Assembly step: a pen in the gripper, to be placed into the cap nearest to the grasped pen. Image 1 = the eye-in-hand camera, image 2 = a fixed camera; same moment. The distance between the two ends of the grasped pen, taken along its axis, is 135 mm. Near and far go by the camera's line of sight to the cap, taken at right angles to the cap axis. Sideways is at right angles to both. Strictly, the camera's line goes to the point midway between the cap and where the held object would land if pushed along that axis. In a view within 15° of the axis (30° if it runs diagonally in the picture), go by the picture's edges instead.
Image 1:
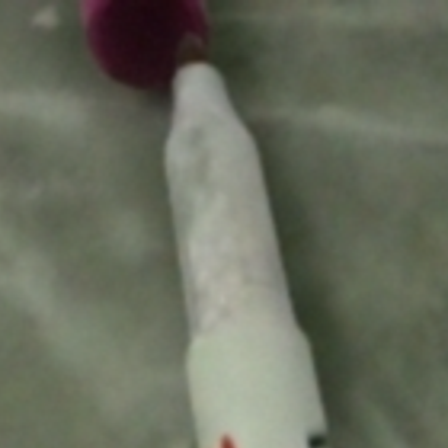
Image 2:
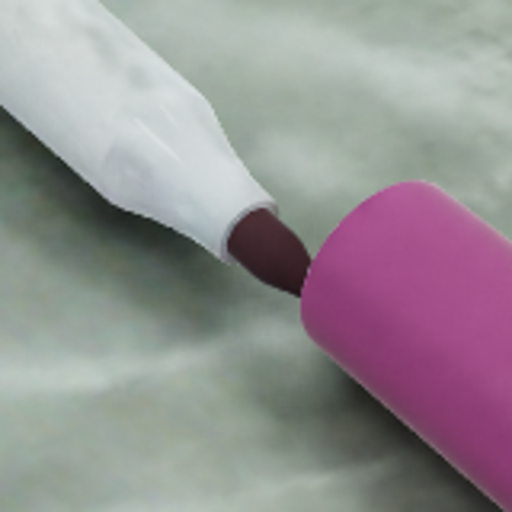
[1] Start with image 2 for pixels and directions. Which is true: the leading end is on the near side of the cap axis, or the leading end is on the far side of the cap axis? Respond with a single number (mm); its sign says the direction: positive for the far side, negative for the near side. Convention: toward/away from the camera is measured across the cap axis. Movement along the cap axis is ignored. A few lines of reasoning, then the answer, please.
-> Image 2: leading end at [315, 291], cap at [375, 264]
Image 1: leading end at [189, 38], cap at [149, 38]
Let g be the gap along the axis, d the offset away from image 2's camera, and s the offset downward in image 2
s ≈ 3.2 mm
In image 2 it looks 1.6 mm out along the axis: 0.84 g - 0.55 d + 0.01 s = 1.6
In image 1 it looks 0.4 mm out along the axis: 0.64 g + 0.71 d + 0.29 s = 0.4
Solving: g = 0.9 mm, d = -1.5 mm
Answer: -1.5
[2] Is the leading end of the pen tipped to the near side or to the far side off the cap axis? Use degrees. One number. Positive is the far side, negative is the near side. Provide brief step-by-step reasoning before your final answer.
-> Leading end at [315, 291]
20 mm back along its center line: [93, 92]
If it were straight, that would be at [91, 103]
The difference has a component of 5.3 px to the near side
At about 10.91 px/mm, that's 5.3 / 10.91 = 0.5 mm
Its tail end leans asin(0.5 / 20) = 1° that way, so its leading end points to the far side
Answer: 1
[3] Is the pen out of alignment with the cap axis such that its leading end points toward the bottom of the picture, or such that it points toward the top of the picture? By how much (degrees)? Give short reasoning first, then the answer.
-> Leading end at [315, 291]
20 mm back along its center line: [93, 92]
If it were straight, that would be at [91, 103]
The difference has a component of 9.8 px toward the top of the picture
At about 17.55 px/mm, that's 9.8 / 17.55 = 0.6 mm
Its tail end leans asin(0.6 / 20) = 2° that way, so its leading end points toward the bottom of the picture
Answer: down, 2°
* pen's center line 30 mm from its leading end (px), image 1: [238, 306]
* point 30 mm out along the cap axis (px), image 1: [201, 313]
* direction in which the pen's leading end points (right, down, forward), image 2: [0.61, 0.57, -0.54]
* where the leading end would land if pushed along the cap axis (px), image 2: [325, 299]
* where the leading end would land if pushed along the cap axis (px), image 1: [188, 31]
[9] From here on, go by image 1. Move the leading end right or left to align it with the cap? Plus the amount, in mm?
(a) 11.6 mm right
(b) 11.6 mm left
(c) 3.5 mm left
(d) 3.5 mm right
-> c
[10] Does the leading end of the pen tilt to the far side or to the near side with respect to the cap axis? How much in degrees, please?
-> far side, 2°
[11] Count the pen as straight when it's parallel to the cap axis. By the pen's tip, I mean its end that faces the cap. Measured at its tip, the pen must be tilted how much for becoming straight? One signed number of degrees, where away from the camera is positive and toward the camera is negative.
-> -2°
